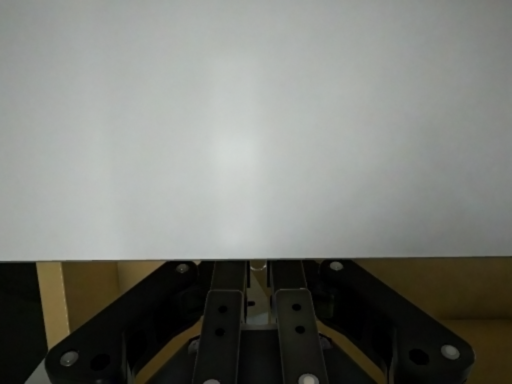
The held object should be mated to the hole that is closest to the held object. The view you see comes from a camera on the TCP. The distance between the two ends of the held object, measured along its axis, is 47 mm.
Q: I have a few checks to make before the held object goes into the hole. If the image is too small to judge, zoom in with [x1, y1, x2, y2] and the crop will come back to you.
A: [220, 240, 320, 340]
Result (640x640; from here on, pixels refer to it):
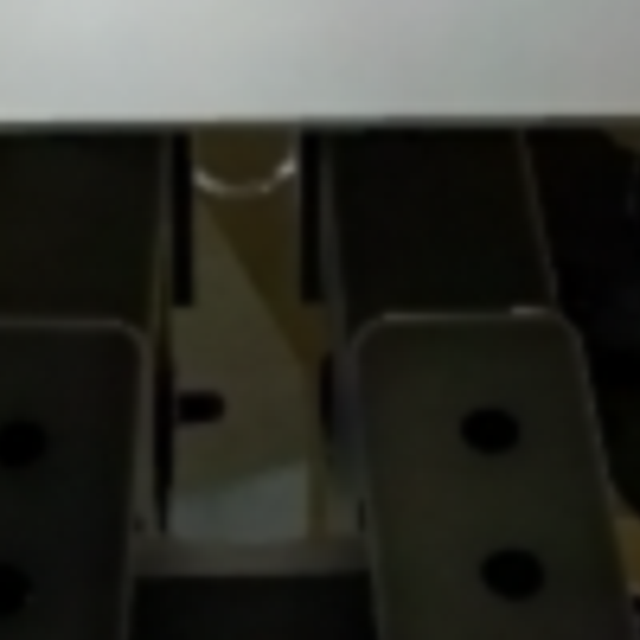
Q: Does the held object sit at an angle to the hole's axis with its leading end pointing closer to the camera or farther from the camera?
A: Farther
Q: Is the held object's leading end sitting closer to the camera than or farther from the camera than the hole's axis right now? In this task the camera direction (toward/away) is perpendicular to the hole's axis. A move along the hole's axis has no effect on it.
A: Closer
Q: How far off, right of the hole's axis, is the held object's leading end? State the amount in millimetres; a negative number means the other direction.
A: 9.4
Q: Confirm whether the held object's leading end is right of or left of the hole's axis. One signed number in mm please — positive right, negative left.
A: 9.4
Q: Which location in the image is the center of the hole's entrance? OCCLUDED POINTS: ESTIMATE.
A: (128, 409)
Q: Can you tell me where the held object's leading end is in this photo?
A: (242, 198)
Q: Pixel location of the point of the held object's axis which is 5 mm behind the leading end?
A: (242, 144)
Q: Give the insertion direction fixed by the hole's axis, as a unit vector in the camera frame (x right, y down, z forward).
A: [0.00, 0.97, 0.23]
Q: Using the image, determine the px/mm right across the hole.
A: 11.9
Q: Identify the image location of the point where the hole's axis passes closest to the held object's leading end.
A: (127, 169)
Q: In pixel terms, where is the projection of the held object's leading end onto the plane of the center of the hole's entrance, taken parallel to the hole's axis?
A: (241, 444)
